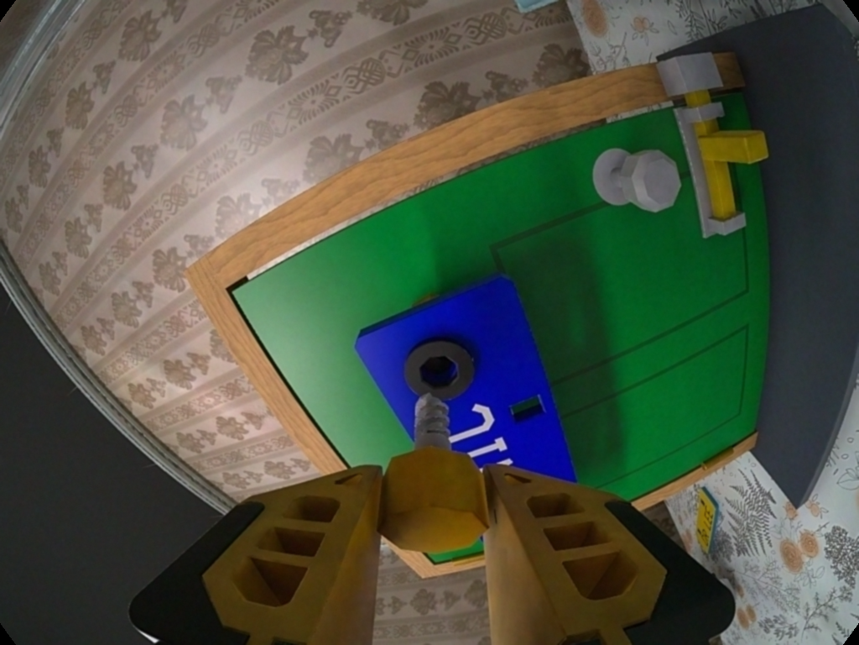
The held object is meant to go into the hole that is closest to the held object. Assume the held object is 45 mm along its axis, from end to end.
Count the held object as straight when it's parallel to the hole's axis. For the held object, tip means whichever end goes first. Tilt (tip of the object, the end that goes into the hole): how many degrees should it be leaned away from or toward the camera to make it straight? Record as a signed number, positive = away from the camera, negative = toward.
6°
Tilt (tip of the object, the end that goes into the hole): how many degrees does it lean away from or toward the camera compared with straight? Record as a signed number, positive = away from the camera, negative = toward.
-6°
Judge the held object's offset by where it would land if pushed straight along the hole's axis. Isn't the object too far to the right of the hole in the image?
No
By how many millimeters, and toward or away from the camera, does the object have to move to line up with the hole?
3.2 mm toward the camera.
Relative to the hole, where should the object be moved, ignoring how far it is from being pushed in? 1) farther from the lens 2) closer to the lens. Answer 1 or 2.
2
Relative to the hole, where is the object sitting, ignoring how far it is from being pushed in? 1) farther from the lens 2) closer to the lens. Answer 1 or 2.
1
